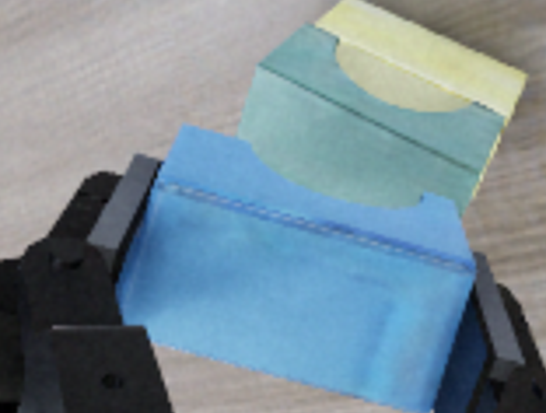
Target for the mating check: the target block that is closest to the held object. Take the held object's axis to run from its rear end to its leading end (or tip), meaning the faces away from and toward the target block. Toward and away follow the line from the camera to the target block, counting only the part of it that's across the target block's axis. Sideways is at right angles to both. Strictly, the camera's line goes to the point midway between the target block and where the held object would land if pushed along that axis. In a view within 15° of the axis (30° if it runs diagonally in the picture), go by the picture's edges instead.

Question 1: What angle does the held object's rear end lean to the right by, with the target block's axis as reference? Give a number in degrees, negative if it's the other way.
15
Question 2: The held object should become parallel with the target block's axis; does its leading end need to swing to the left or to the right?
Right
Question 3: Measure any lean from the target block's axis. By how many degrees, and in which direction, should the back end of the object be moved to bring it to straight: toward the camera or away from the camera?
23°, away from the camera
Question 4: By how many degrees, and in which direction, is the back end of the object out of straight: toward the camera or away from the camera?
23°, toward the camera
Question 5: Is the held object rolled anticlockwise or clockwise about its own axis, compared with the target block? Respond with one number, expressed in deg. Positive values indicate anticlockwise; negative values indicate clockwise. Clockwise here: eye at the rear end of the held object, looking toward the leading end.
2
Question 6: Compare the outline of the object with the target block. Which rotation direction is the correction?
Clockwise
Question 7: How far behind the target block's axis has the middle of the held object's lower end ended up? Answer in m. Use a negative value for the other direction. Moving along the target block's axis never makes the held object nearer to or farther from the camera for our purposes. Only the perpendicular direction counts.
-0.0003
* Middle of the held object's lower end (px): (299, 226)
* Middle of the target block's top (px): (345, 164)
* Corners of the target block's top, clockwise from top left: (254, 60), (481, 173), (439, 270), (227, 156)
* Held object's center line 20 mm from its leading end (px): (298, 273)
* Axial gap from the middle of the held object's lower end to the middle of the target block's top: 0.0268 m
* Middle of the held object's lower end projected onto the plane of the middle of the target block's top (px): (346, 164)
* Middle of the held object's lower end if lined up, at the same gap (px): (298, 227)
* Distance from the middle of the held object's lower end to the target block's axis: 0.0003 m
